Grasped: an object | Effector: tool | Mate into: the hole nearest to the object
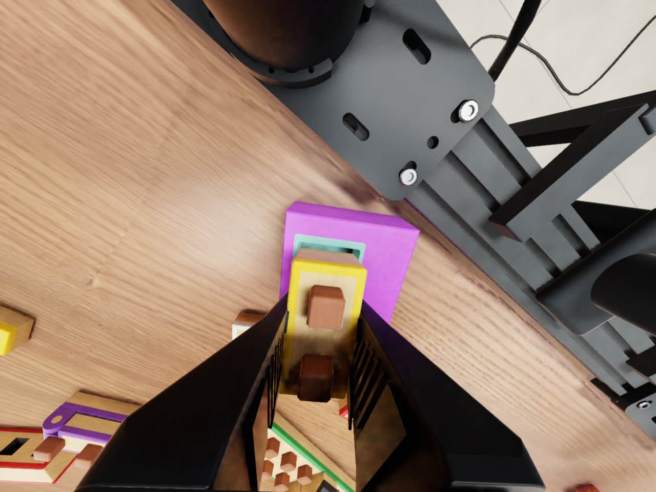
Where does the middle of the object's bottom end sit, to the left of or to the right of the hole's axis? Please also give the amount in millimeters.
0.5 mm left

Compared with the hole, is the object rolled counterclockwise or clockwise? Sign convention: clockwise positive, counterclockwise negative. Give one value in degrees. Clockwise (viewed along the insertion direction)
-1

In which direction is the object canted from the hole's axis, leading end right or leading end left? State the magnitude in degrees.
1° left

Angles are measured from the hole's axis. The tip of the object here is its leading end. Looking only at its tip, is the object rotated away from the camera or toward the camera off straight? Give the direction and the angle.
Away from the camera, 12°

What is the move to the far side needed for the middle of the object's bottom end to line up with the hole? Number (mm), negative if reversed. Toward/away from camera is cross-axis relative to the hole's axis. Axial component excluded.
0.7

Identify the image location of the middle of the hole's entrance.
(321,295)

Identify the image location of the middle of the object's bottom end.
(320,302)

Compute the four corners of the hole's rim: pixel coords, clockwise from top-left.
(298,241), (360,249), (340,339), (288,333)

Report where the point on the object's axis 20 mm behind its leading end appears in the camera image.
(320,321)

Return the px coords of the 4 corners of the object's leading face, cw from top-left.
(299,246), (355,253), (339,353), (288,348)

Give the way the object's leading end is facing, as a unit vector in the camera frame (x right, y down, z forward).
[-0.04, -0.17, 0.98]

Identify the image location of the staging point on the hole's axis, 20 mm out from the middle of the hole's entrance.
(320,317)

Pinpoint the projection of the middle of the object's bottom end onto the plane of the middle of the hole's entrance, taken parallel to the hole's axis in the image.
(320,294)

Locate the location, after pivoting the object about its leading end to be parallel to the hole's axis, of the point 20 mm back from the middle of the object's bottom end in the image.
(319,328)

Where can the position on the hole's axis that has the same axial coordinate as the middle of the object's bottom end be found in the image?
(321,303)
